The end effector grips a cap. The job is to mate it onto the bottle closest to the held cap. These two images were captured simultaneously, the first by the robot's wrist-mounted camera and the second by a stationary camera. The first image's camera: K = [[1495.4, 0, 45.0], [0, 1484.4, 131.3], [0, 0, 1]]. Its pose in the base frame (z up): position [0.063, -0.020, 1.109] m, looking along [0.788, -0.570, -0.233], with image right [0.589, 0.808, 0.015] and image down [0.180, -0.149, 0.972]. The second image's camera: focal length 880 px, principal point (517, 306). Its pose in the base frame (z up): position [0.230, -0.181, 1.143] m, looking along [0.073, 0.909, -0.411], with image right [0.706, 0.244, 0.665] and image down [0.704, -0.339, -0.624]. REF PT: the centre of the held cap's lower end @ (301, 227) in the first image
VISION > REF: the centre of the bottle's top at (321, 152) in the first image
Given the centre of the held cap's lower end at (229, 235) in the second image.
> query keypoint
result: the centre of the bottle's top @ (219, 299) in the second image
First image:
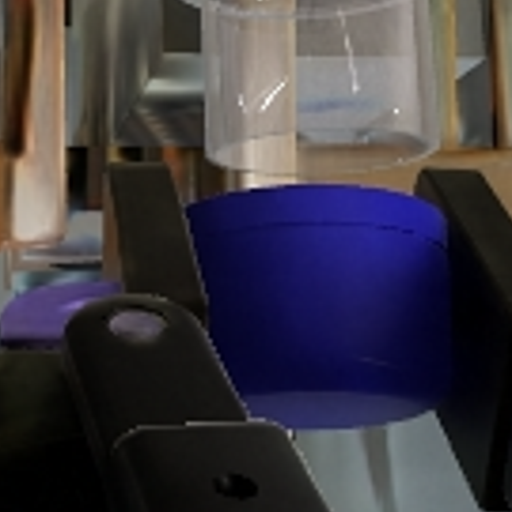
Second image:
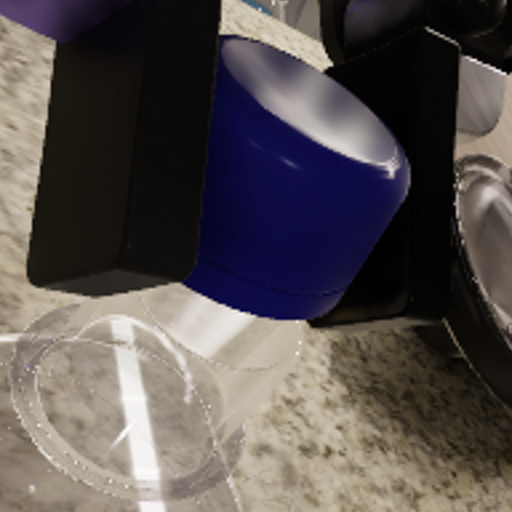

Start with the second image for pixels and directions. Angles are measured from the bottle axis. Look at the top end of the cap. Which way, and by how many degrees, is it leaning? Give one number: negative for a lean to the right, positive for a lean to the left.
+6°
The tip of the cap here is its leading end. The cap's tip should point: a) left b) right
a
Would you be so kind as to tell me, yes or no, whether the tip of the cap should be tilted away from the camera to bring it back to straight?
Yes
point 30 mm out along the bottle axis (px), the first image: (338, 428)
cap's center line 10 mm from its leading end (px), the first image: (305, 318)
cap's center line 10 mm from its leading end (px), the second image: (269, 170)
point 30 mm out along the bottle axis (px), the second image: (360, 130)
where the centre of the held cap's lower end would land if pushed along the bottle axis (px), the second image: (192, 281)
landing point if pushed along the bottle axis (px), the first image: (296, 148)
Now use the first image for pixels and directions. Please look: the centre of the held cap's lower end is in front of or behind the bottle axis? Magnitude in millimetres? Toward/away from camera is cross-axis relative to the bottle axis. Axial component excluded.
3 mm in front
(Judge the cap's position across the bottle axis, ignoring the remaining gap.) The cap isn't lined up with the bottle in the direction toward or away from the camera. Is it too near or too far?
Too near
